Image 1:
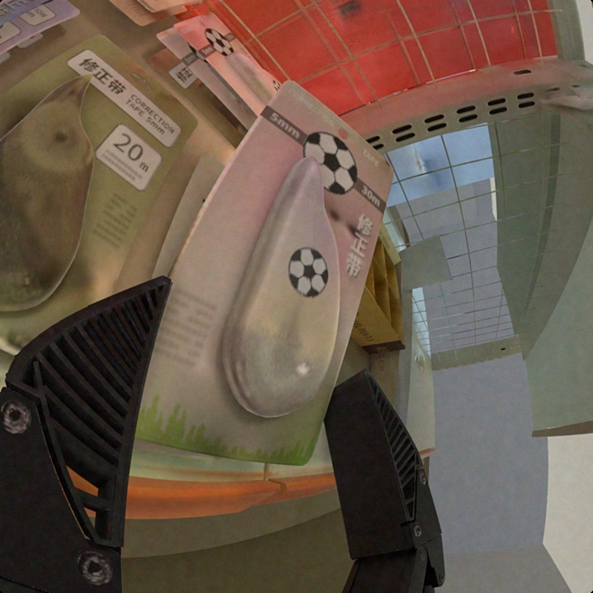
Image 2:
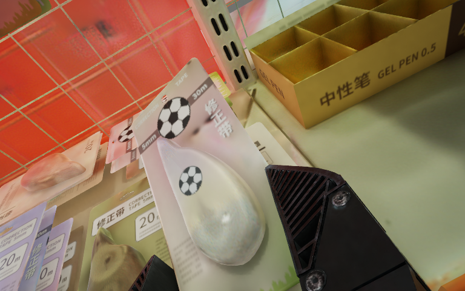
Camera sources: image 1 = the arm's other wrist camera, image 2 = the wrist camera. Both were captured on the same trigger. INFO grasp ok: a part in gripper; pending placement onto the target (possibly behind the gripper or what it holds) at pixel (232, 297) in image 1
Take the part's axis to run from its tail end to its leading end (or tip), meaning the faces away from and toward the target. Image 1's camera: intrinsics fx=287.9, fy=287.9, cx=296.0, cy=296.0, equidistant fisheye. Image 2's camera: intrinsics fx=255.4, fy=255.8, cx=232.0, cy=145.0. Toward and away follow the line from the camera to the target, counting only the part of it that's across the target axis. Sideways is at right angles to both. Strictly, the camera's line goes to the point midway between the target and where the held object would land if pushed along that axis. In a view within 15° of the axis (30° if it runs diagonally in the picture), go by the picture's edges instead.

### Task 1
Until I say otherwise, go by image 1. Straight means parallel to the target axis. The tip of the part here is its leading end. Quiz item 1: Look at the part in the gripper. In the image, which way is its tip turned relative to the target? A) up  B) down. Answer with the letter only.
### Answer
A
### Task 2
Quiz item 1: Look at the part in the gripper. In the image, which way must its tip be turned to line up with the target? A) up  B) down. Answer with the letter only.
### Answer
B
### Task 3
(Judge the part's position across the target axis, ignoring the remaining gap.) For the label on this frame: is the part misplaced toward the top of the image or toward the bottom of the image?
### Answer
Top
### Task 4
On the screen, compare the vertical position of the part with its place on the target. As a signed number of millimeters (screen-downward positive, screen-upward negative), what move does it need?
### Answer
+11.3 mm
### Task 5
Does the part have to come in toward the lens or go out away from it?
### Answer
out
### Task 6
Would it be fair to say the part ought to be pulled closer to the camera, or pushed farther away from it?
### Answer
pushed
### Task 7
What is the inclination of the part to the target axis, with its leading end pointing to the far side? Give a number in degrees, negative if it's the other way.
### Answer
25
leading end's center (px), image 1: [295, 251]
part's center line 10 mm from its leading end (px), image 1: [311, 246]
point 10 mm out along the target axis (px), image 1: [247, 293]
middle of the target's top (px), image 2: [248, 201]
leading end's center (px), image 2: [198, 170]
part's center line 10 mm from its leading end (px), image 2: [188, 167]
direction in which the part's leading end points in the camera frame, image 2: [0.52, 0.30, 0.80]
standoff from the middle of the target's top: 49.8 mm
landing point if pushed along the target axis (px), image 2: [229, 211]
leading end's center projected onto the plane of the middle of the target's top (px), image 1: [210, 281]
